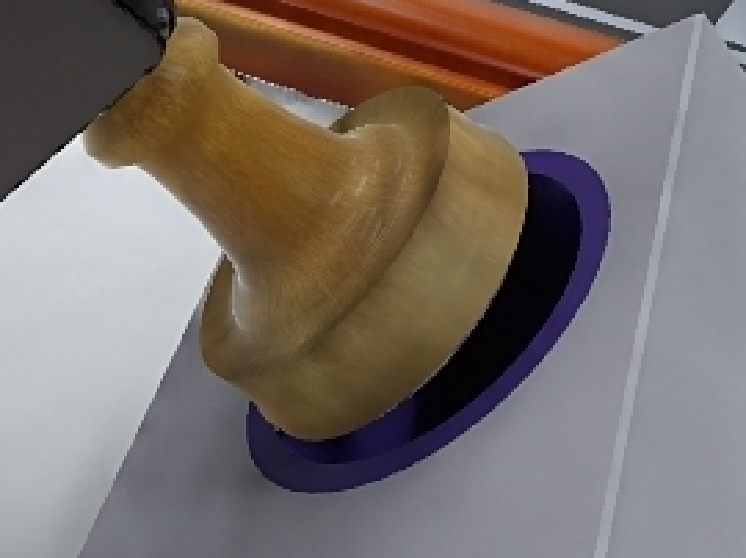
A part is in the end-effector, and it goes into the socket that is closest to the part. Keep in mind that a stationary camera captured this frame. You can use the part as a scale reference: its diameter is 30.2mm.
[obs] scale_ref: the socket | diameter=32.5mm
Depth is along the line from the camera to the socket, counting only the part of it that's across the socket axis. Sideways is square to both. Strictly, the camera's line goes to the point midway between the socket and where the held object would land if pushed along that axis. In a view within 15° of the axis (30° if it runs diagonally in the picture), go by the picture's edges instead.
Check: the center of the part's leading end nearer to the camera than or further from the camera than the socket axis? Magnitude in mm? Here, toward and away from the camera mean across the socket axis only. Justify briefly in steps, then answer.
Leading end at (402, 286), socket at (424, 308)
Gap along the axis ≈ 4.2 mm
Pushed straight in, it lands at (431, 318)
Its miss has a component of 12.0 px nearer to the camera
Scale that way ≈ 5.7 px/mm
Offset = 12.0 / 5.7 = 2.1 mm
=> nearer, 2.1 mm

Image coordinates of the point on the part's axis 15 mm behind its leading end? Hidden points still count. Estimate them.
(267, 186)

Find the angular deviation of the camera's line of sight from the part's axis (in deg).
63°

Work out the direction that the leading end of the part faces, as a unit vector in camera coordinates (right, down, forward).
[0.61, 0.58, 0.54]

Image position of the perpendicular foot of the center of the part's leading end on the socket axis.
(395, 277)
